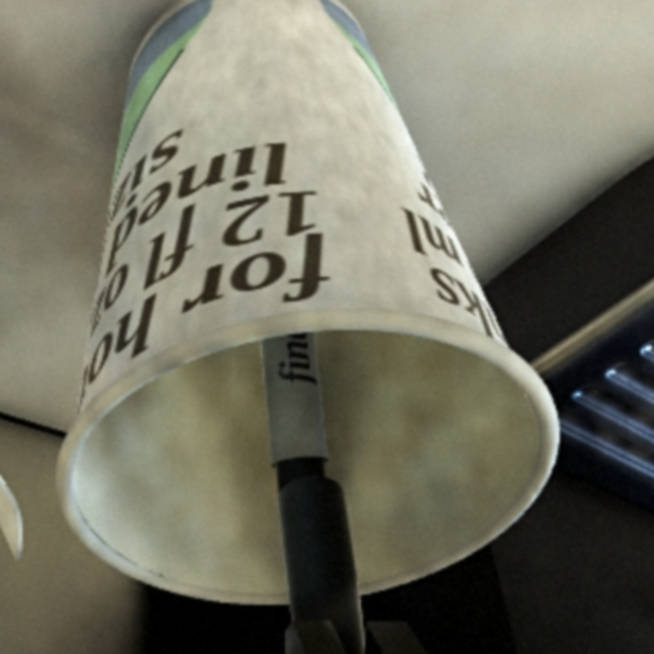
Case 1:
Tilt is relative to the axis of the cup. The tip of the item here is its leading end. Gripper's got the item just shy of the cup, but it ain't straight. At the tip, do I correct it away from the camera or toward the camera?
Toward
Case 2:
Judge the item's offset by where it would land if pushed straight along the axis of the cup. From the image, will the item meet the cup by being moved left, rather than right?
Yes
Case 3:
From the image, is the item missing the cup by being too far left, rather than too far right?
No
